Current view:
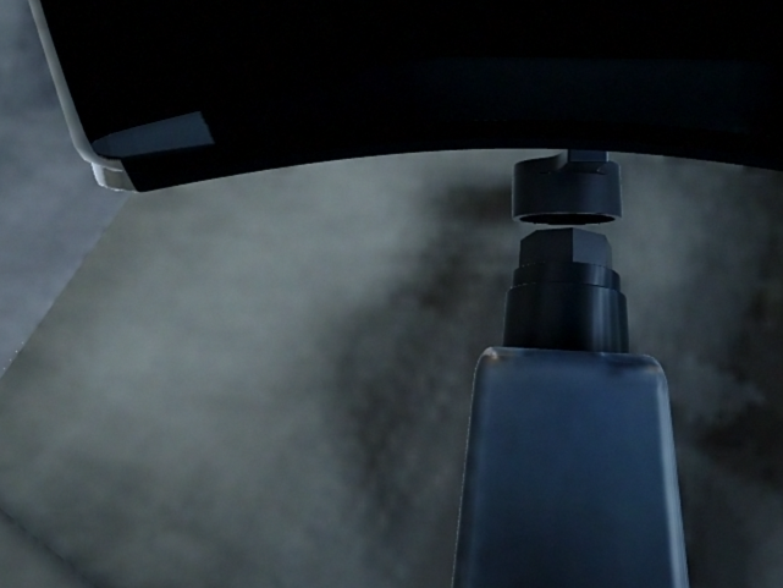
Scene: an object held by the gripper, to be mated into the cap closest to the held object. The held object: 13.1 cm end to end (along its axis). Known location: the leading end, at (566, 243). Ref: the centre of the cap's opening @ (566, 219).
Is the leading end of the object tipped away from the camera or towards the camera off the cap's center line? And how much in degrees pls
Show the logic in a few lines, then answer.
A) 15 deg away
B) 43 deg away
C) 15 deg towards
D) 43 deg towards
If it were straight, the object would be seen about 86° from end-on
It's seen about 71° from end-on
Its back end leans 86 - 71 = 15° towards the camera, so its leading end points away from the camera
=> A
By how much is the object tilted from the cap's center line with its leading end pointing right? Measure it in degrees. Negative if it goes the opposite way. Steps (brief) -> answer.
Leading end at (566, 243)
50 mm back along its center line: (564, 471)
If it were straight, that would be at (569, 455)
The difference has a component of 4.5 px left
At about 4.42 px/mm, that's 4.5 / 4.42 = 1.0 mm
Its back end leans asin(1.0 / 50) = 1° that way, so its leading end points right
=> 1
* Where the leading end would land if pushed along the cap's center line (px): (565, 220)
